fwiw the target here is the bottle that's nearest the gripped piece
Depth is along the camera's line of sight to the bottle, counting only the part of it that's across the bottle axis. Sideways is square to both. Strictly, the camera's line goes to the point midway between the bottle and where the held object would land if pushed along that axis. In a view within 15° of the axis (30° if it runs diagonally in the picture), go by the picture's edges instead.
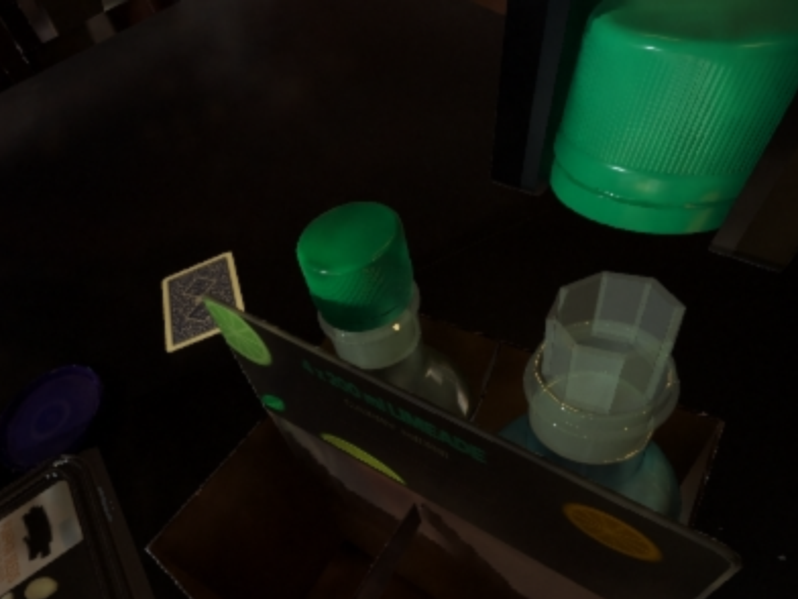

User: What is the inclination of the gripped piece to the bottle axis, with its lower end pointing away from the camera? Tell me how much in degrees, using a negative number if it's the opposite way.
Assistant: -8
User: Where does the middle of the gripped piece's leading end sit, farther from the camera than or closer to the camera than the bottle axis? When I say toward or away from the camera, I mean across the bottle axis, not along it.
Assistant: farther
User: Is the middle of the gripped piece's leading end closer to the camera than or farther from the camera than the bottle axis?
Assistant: farther
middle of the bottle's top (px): (613, 313)
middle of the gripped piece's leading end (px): (649, 181)
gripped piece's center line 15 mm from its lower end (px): (700, 53)
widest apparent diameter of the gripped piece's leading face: 213 px
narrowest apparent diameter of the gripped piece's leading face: 94 px
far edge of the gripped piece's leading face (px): (657, 139)
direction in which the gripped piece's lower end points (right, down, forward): [0.14, 0.64, 0.76]
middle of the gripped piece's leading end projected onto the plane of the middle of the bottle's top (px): (618, 305)
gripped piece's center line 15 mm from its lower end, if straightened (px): (678, 62)
